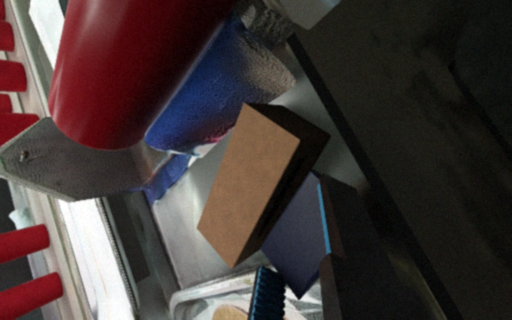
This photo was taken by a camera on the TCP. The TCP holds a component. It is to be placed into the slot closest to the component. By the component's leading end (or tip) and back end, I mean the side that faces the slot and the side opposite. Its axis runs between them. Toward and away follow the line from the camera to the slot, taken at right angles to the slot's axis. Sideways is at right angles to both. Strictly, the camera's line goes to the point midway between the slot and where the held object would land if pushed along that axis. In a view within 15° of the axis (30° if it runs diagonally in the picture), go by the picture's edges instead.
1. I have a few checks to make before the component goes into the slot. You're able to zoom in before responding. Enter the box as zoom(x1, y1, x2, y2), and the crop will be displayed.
zoom(200, 90, 390, 280)
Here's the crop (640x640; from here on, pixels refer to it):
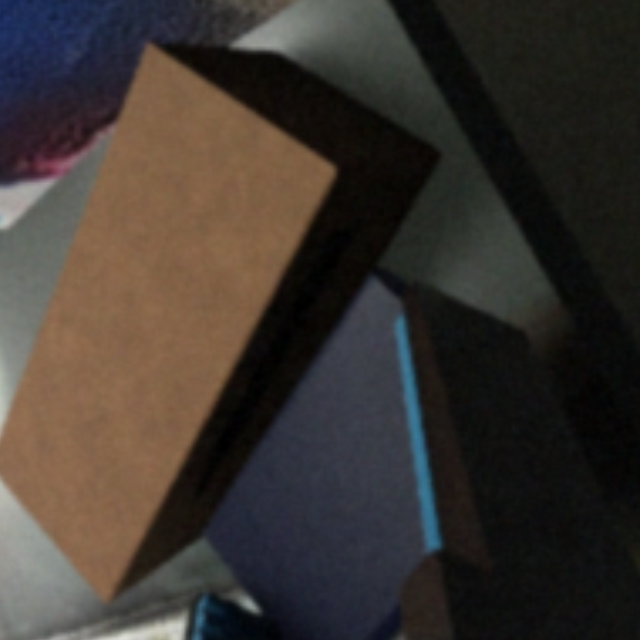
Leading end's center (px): (280, 413)
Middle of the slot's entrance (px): (261, 378)
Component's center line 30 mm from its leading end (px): (410, 559)
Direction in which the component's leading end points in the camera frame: [-0.59, -0.61, 0.53]
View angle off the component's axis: 71°
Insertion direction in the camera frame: [-0.69, -0.56, 0.45]
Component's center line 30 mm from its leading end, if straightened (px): (427, 543)
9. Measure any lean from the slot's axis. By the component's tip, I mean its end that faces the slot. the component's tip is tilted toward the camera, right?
no
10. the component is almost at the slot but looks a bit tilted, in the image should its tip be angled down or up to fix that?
its tip should be angled down.
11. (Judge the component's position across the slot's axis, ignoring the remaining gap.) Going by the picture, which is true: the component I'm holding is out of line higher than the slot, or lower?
lower
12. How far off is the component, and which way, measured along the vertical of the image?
2.5 mm toward the bottom
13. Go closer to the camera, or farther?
Farther.
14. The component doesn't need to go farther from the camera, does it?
Yes, it does.
